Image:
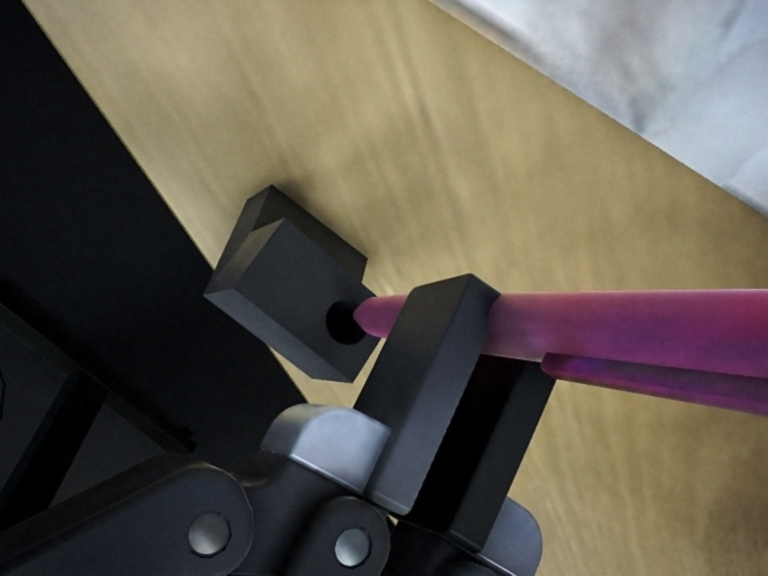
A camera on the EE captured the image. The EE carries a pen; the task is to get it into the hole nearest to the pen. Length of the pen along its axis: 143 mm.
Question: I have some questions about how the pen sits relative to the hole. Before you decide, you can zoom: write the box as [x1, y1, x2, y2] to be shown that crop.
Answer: [290, 220, 450, 380]
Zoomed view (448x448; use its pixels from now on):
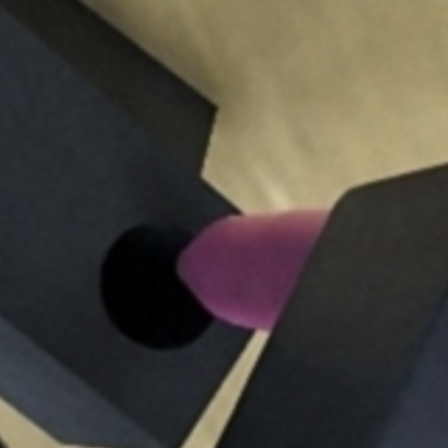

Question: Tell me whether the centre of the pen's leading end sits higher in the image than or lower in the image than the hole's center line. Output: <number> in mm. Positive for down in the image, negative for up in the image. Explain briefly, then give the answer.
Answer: Leading end at [190, 266], hole at [160, 286]
Gap along the axis ≈ 2.0 mm
Pushed straight in, it lands at [181, 267]
Its miss has a component of 17.3 px up in the image
Scale that way ≈ 10.96 px/mm
Offset = 17.3 / 10.96 = 1.6 mm
=> -1.6

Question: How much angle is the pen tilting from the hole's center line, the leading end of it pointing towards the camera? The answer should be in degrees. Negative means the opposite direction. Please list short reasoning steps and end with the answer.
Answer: If it were straight, the pen would be seen about 26° from end-on
It's seen about 20° from end-on
Its back end leans 26 - 20 = 6° towards the camera, so its leading end points away from the camera
=> -6

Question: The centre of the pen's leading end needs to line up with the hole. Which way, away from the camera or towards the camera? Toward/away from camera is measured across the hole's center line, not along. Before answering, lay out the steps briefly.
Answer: Leading end at [190, 266], hole at [160, 286]
Gap along the axis ≈ 2.0 mm
Pushed straight in, it lands at [181, 267]
Its miss has a component of 21.5 px away from the camera
Scale that way ≈ 9.89 px/mm
Offset = 21.5 / 9.89 = 2.2 mm
=> Towards
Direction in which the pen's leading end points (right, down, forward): [-0.37, 0.01, 0.93]
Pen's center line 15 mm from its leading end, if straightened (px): [269, 261]
